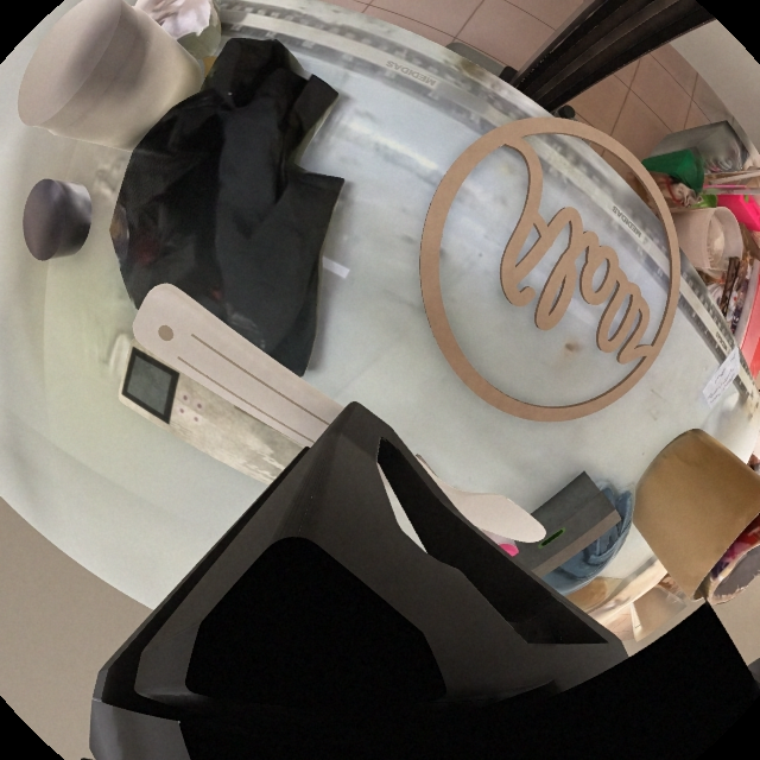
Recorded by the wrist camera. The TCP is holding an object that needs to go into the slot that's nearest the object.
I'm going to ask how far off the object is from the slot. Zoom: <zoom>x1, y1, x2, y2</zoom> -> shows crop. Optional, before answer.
<zoom>490, 470, 610, 590</zoom>
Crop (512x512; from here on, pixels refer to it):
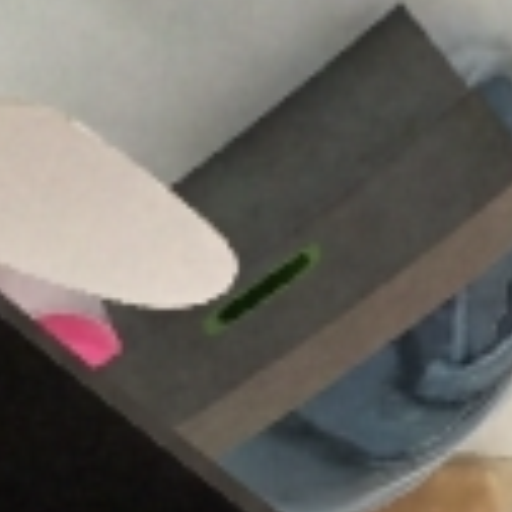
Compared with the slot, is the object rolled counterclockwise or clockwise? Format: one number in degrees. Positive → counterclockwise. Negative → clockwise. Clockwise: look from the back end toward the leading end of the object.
-5.4
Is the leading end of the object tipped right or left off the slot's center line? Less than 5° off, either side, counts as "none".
none
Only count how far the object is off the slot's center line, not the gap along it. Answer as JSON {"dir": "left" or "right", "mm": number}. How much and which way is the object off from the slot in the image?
{"dir": "right", "mm": 2.8}
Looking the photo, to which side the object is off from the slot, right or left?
Right
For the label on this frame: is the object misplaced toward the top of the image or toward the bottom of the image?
Bottom
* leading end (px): (215, 292)
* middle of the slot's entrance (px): (262, 290)
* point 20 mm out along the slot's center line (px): (217, 261)
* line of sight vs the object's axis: 23.5°
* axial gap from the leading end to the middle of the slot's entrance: 34.4 mm
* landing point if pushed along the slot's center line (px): (294, 338)
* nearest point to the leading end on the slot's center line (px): (179, 237)
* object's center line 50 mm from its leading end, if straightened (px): (42, 190)
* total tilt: 1.6°
